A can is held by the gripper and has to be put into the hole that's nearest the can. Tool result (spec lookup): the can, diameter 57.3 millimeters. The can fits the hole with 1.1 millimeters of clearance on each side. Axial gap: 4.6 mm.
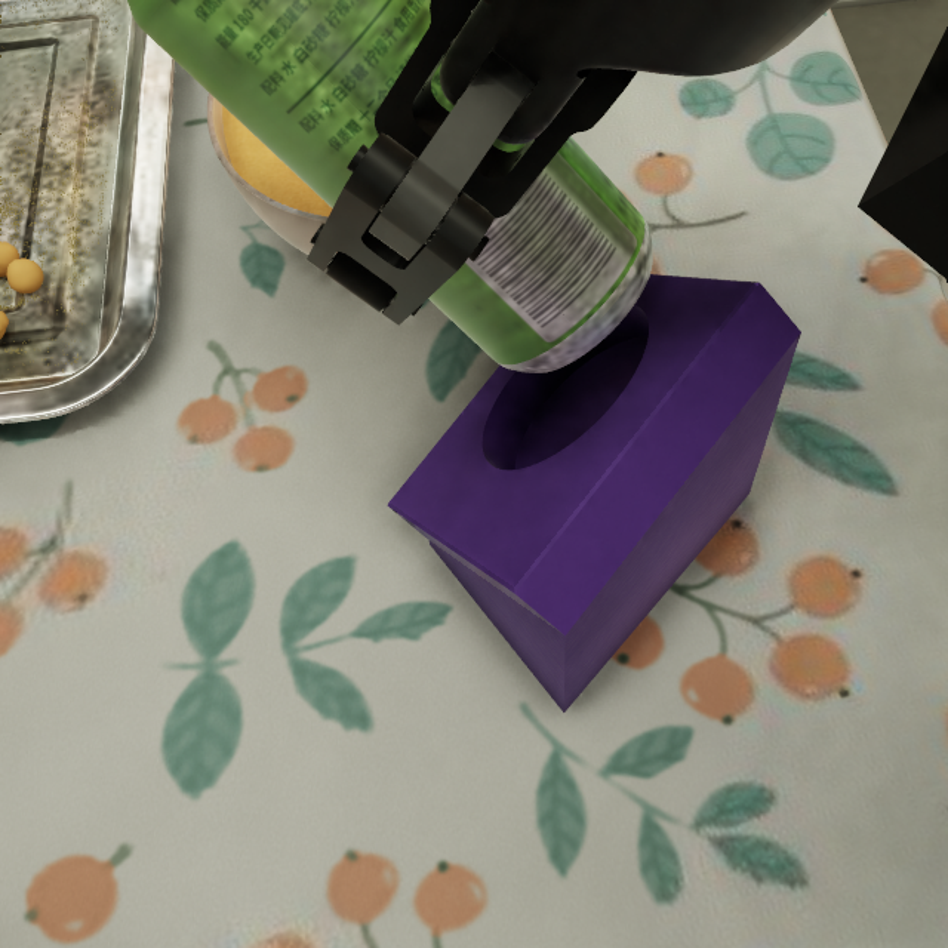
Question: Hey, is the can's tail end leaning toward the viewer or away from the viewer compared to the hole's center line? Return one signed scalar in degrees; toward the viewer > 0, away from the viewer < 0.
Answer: 0
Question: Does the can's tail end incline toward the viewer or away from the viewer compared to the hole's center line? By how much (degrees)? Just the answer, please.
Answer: 0°
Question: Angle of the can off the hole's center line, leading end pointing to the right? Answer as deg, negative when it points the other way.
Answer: 1
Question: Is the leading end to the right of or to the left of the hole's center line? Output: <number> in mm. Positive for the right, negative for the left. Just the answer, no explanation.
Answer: 20
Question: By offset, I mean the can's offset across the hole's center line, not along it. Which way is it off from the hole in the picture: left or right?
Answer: Right
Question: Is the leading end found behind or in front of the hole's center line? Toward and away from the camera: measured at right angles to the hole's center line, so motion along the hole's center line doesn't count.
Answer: Behind
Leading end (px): [585, 307]
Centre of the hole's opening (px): [561, 384]
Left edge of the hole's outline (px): [485, 458]
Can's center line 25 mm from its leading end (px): [526, 248]
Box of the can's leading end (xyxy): [519, 240, 655, 376]
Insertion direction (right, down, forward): [0.67, 0.60, 0.43]
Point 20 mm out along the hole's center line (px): [514, 337]
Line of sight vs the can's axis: 66°
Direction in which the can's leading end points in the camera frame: [0.68, 0.59, 0.43]
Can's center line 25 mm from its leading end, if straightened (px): [527, 247]
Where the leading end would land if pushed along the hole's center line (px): [595, 318]
